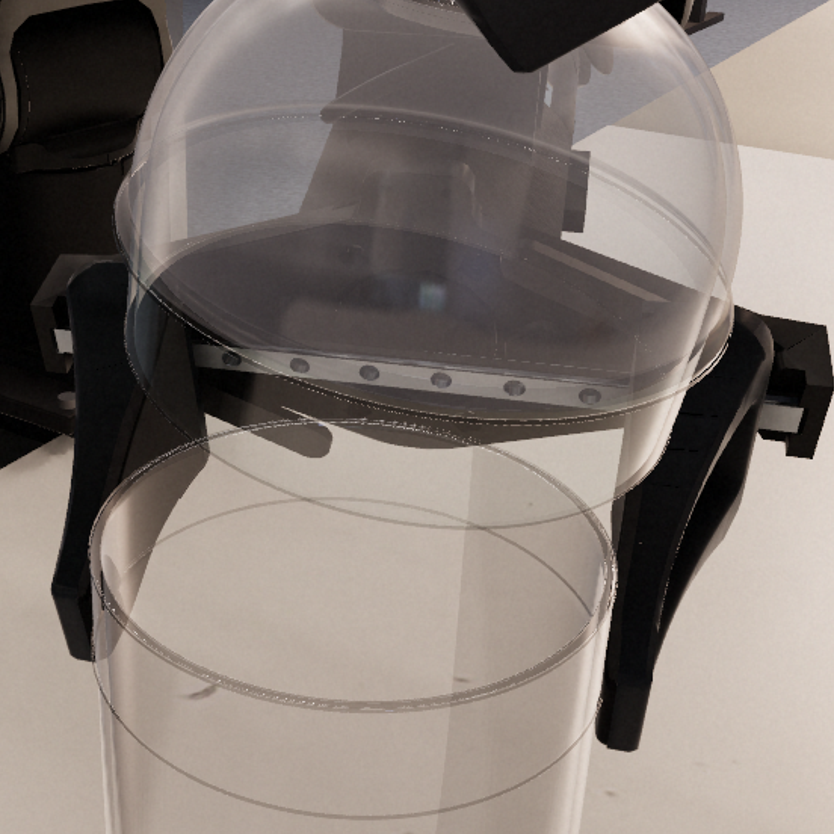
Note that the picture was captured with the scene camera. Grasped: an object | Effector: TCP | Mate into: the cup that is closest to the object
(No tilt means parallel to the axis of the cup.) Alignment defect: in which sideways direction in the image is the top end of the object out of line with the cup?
Right
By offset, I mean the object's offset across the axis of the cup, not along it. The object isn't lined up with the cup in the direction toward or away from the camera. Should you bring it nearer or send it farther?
Farther
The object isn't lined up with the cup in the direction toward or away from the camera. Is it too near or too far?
Too near
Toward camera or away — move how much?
5.7 mm away from the camera.
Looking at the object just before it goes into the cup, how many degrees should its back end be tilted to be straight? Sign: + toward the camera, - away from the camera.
-7.9°
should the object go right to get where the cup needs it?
no
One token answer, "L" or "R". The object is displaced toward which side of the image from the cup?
R
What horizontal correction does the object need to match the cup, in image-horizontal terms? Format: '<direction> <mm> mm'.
left 6.0 mm
